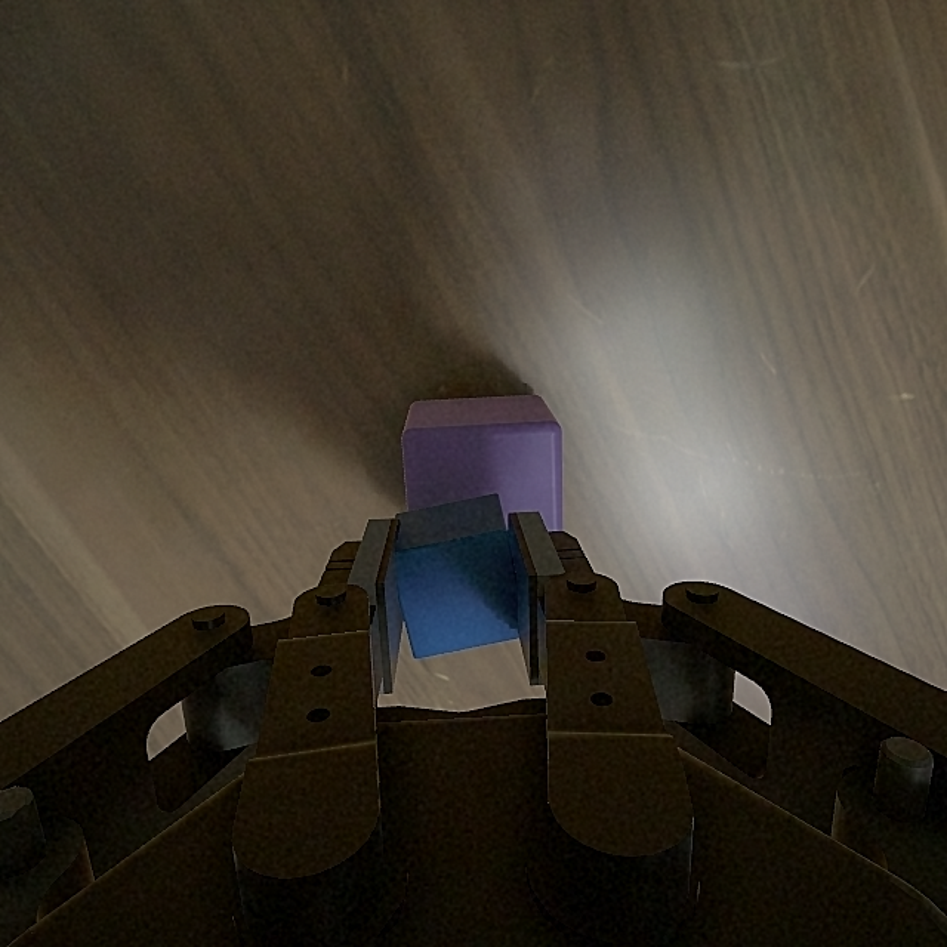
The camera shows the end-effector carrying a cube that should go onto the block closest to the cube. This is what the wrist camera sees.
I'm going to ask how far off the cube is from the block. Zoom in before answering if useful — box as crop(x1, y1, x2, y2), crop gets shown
crop(280, 310, 710, 740)
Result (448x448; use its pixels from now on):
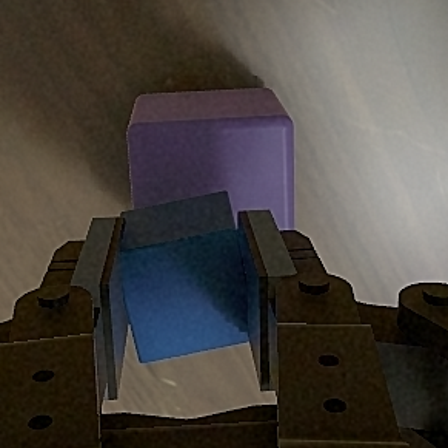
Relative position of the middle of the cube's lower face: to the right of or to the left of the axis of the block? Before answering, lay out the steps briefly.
Leading end at [184, 250], block at [213, 201]
Gap along the axis ≈ 17.2 mm
Pushed straight on, it lands at [184, 223]
Its miss has a component of 31.2 px left
Scale that way ≈ 3.96 px/mm
Offset = 31.2 / 3.96 = 7.9 mm
Final answer: Left
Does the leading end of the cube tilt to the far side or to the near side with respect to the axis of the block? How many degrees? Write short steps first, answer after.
Leading end at [184, 250]
20 mm back along its center line: [186, 288]
If it were straight, that would be at [185, 289]
The difference has a component of 1.1 px to the near side
At about 4.45 px/mm, that's 1.1 / 4.45 = 0.2 mm
Its rear end leans asin(0.2 / 20) = 1° that way, so its leading end points to the far side
Final answer: Far side, 1 degree
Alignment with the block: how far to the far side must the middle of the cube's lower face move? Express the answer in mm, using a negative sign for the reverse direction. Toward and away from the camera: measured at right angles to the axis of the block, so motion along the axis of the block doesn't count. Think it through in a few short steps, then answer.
Leading end at [184, 250], block at [213, 201]
Gap along the axis ≈ 17.2 mm
Pushed straight on, it lands at [184, 223]
Its miss has a component of 19.5 px to the far side
Scale that way ≈ 3.73 px/mm
Offset = 19.5 / 3.73 = 5.2 mm
Final answer: -5.2
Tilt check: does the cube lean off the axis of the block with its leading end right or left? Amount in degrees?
Left, 1 degree
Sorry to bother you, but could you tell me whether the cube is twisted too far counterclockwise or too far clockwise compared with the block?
Counterclockwise
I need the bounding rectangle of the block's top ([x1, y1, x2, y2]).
[127, 118, 294, 279]
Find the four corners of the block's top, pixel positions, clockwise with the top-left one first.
[127, 127], [292, 118], [294, 270], [139, 279]
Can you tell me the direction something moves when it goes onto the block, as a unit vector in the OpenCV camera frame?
[-0.03, -0.29, 0.96]
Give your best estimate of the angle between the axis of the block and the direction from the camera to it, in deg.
20 degrees
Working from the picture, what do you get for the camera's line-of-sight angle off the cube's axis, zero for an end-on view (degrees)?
23 degrees
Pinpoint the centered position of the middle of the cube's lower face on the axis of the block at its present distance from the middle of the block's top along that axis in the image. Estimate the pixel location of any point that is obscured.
[217, 226]
